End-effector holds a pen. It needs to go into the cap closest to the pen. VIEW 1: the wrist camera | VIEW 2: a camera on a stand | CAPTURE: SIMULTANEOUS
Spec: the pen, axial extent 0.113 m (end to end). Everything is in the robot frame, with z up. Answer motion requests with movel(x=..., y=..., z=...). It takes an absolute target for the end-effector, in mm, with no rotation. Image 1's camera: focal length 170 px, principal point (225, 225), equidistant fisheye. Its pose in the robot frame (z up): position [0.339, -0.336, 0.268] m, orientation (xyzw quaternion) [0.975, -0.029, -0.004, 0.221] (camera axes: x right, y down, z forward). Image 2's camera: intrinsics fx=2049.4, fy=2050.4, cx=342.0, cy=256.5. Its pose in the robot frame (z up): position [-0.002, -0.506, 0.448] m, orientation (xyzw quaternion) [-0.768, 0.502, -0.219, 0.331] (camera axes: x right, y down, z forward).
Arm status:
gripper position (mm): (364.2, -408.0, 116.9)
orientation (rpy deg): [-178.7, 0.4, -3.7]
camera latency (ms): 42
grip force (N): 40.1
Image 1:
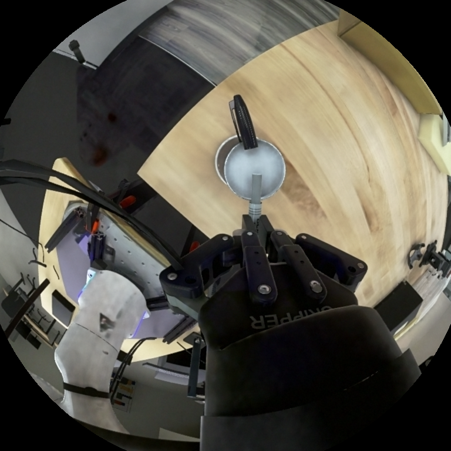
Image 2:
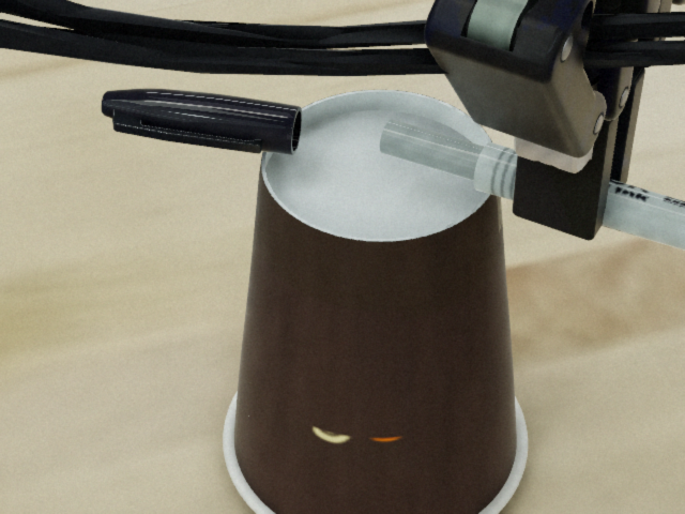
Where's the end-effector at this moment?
(364.2, -408.0, 116.9)
